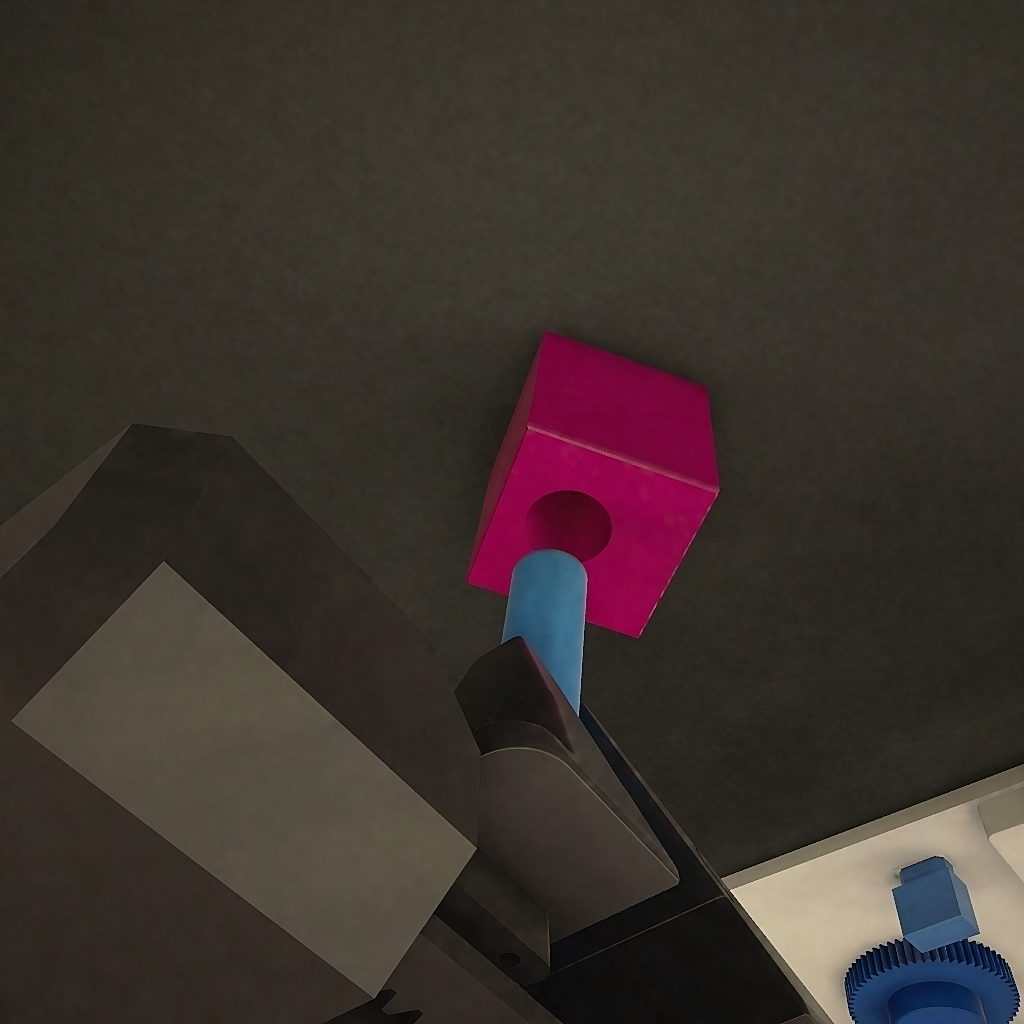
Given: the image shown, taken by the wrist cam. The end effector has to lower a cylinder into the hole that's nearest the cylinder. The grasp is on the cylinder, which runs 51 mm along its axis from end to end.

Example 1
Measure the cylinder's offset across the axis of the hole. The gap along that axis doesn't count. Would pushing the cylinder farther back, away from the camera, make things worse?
No

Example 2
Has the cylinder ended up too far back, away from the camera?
No

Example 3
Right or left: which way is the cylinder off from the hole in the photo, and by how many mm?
Left, 2.7 mm
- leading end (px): (550, 577)
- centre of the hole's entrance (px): (567, 528)
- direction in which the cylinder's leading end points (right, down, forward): [0.10, -0.58, 0.81]

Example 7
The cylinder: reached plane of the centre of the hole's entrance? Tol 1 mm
no
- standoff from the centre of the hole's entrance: 2.25 cm
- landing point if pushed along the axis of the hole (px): (557, 517)
